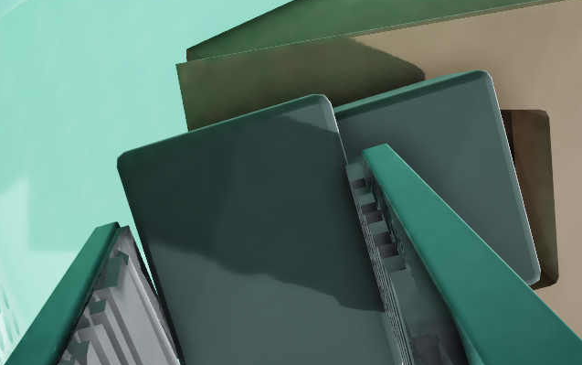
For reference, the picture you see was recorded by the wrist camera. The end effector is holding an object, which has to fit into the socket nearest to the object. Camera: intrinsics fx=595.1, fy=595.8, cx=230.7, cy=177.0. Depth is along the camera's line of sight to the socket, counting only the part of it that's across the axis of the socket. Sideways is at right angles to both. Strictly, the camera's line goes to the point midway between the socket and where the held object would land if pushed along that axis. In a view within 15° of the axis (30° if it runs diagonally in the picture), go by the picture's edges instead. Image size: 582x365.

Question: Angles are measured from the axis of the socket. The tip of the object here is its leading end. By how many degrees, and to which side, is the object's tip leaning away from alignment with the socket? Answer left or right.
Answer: 2 degrees, left
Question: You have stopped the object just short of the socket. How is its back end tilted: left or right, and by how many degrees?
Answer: Right, 2°
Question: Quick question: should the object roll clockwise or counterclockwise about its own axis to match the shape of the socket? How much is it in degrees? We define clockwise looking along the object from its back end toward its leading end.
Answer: 8° clockwise
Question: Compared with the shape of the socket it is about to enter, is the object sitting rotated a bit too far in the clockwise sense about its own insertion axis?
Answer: No
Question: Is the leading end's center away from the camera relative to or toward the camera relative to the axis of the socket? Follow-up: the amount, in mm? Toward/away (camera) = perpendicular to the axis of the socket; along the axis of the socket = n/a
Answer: 11.5 mm toward
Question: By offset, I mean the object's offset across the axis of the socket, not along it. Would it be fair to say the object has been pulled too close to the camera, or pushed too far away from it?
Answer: pulled
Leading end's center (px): (328, 201)
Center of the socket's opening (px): (402, 219)
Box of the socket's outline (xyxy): [246, 109, 557, 332]
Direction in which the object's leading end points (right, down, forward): [0.10, -0.13, 0.99]
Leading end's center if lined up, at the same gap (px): (406, 225)
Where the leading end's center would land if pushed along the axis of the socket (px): (327, 195)
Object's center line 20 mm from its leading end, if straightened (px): (334, 229)
